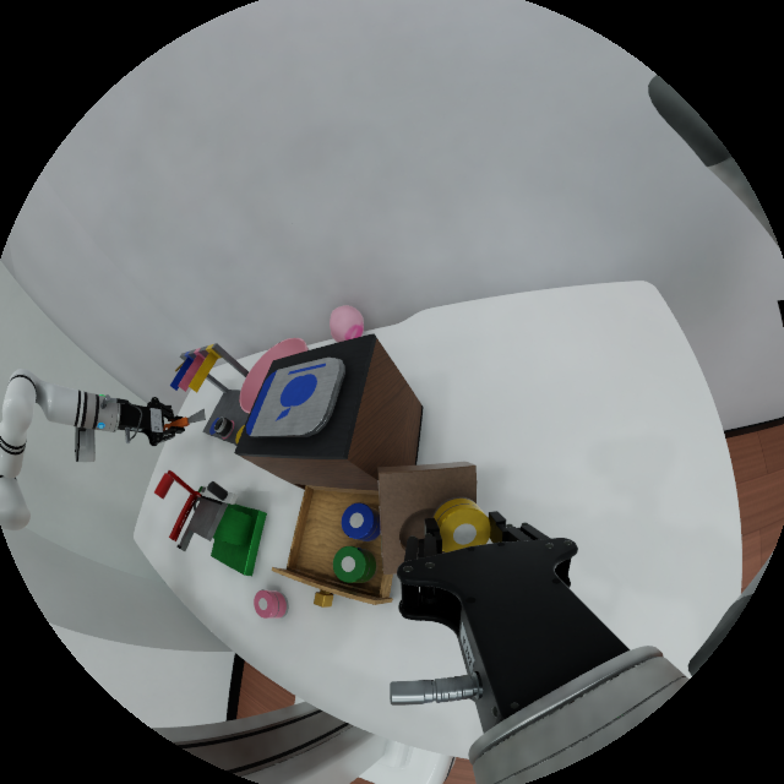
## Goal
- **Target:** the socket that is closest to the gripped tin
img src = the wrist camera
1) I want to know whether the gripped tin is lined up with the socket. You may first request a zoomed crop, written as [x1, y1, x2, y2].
[350, 390, 530, 570]
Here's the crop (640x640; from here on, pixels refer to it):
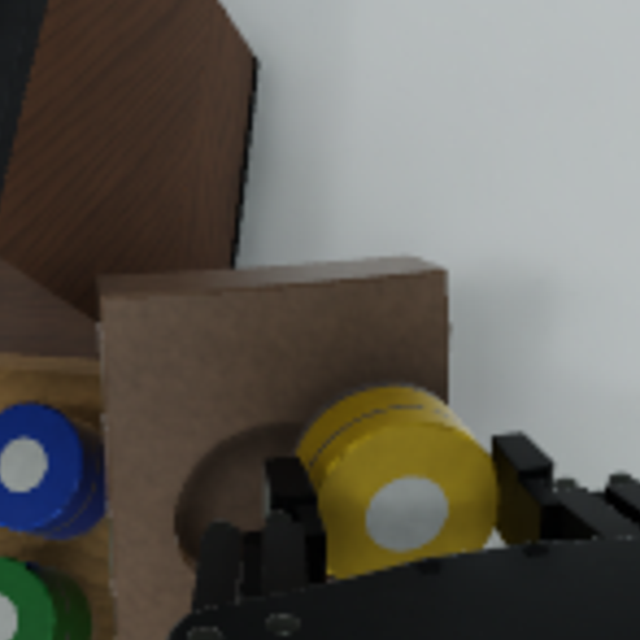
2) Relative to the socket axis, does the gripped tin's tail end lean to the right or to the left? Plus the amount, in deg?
5 degrees left
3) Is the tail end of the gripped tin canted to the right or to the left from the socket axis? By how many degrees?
5 degrees left
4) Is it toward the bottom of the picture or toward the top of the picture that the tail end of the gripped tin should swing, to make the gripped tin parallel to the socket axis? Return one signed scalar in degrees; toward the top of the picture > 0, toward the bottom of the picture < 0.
3
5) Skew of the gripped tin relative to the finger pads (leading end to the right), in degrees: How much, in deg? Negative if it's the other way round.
0
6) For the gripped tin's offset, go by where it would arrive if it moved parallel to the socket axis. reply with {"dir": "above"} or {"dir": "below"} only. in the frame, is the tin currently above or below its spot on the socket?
{"dir": "above"}
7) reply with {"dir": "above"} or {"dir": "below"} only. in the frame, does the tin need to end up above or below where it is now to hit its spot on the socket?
{"dir": "below"}
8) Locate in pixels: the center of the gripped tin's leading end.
[377, 462]
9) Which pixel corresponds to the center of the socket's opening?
[275, 516]
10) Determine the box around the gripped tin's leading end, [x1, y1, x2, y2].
[290, 381, 462, 538]
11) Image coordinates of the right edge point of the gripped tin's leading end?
[462, 456]
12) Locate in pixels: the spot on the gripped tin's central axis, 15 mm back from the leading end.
[393, 489]
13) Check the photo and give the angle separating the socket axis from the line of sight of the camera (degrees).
26
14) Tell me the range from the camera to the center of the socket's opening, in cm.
22.7 cm
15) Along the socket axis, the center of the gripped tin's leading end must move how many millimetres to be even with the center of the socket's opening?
3.9 mm
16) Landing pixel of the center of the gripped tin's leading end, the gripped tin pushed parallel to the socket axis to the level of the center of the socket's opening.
[372, 456]
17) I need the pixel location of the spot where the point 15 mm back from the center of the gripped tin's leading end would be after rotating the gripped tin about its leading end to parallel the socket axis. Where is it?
[400, 485]
